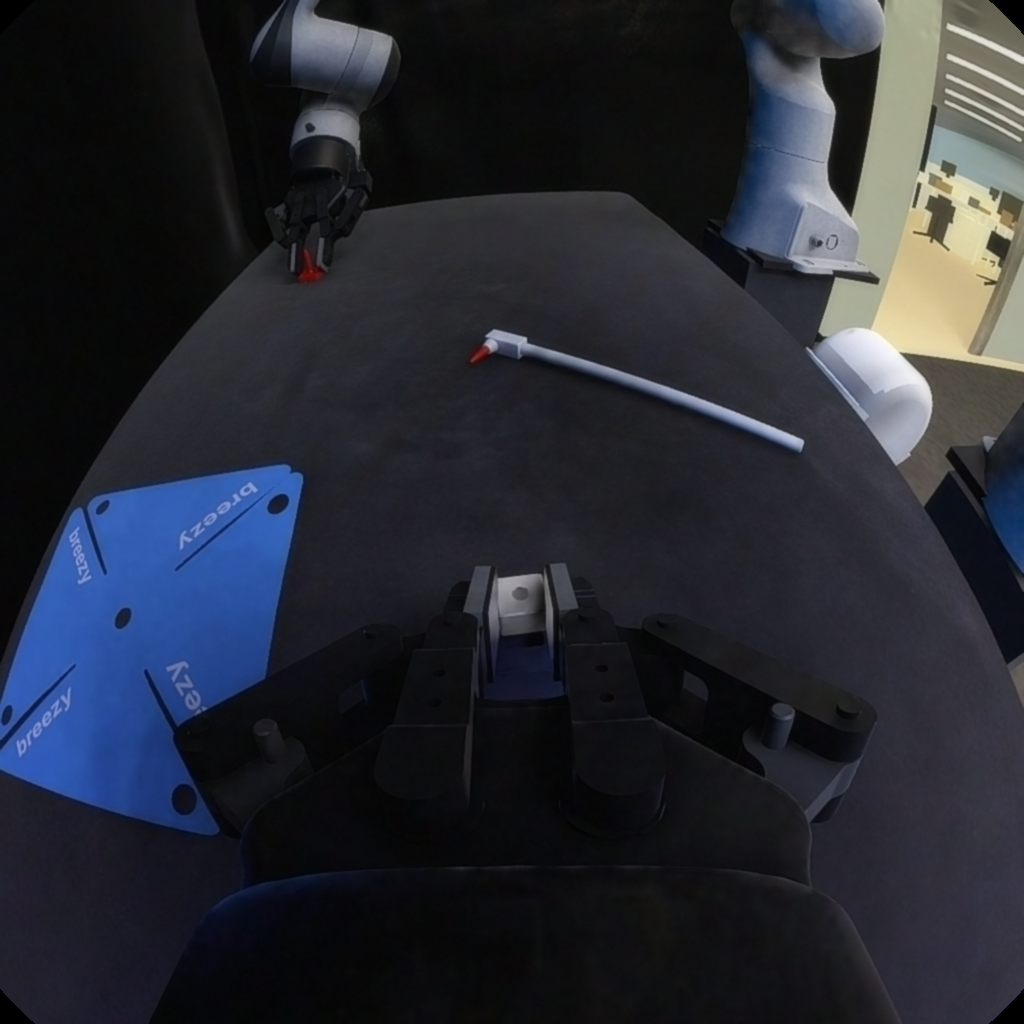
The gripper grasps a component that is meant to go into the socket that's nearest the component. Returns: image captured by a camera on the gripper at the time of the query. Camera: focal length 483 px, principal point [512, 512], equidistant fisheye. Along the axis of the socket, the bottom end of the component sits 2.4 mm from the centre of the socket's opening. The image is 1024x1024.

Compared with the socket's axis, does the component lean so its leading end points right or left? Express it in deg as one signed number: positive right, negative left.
0

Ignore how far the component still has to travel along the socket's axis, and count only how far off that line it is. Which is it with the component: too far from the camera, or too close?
Too far from the camera, 2.7 mm.

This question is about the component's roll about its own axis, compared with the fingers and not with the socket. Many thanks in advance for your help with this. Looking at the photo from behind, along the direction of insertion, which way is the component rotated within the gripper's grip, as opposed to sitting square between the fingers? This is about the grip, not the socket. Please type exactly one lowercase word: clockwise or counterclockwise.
counterclockwise

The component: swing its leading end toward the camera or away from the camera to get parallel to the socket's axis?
away

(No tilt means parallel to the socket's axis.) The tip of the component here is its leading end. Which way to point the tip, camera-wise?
Away from the camera.

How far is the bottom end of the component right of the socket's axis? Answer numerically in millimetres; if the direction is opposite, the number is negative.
1.5

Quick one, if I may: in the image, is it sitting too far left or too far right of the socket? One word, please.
right

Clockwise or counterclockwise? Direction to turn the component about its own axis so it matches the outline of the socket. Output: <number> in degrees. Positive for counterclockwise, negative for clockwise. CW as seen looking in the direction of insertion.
-5

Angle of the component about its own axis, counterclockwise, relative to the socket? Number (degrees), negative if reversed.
5

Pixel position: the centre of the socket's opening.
[518, 624]

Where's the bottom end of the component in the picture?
[522, 614]

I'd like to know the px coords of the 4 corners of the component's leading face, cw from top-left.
[496, 599], [541, 593], [549, 630], [500, 637]

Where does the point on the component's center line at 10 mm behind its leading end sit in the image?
[520, 597]

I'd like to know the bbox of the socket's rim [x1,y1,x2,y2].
[493, 602, 544, 648]

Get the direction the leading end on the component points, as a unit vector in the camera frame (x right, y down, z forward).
[0.06, 0.75, 0.66]

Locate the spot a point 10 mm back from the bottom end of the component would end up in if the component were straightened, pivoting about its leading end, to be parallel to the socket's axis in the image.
[521, 600]

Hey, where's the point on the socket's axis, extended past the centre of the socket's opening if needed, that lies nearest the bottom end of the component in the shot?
[518, 621]

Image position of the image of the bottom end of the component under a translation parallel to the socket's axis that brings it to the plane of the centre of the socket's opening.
[522, 617]
